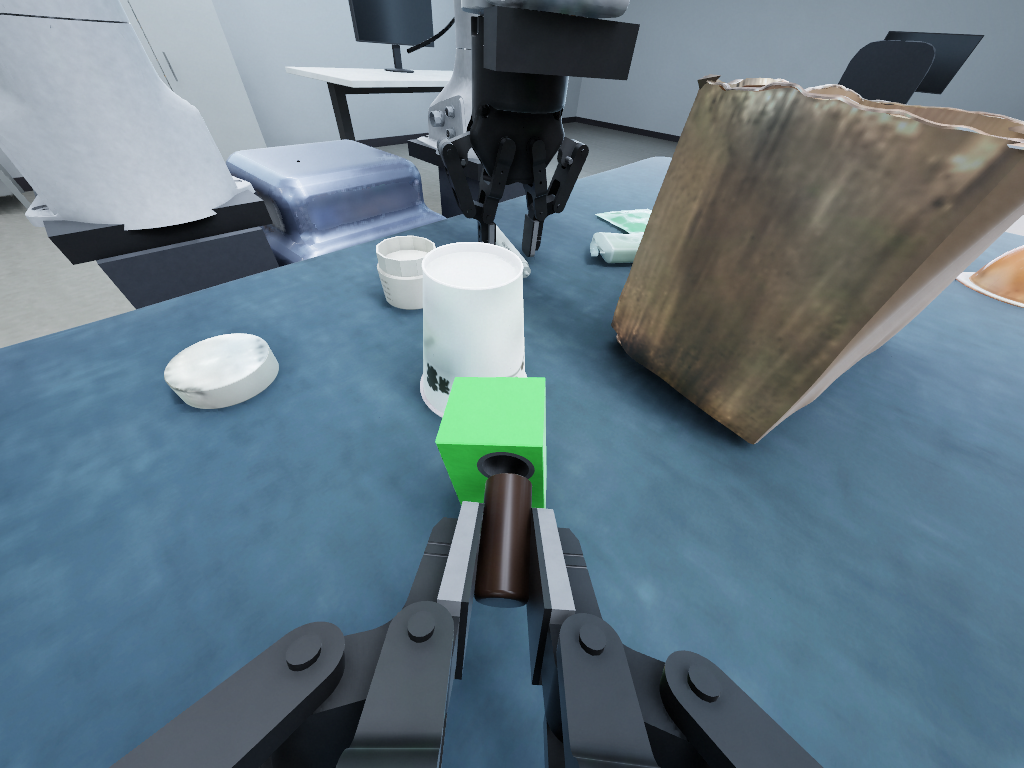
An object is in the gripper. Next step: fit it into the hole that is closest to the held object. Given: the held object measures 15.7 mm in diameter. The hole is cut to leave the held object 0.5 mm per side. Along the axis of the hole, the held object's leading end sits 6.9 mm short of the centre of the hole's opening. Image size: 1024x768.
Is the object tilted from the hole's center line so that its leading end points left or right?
Left
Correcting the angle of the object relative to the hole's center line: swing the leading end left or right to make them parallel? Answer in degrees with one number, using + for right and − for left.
2
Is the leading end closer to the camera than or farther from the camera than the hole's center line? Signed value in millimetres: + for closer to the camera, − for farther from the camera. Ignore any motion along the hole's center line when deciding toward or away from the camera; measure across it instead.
1.9
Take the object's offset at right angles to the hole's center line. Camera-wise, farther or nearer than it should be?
Nearer
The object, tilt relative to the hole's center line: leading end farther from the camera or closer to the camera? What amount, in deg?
1° closer
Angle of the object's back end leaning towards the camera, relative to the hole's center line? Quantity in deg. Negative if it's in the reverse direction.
-1
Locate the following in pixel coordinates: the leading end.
[508, 484]
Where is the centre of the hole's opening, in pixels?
[505, 468]
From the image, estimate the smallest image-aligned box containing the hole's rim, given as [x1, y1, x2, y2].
[482, 455, 528, 480]
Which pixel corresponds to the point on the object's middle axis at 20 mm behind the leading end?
[504, 546]
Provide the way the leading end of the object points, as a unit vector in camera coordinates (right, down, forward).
[0.06, -0.72, 0.69]
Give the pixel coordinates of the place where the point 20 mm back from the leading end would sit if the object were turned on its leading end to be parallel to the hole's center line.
[502, 546]
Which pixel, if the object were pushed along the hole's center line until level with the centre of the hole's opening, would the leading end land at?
[510, 466]
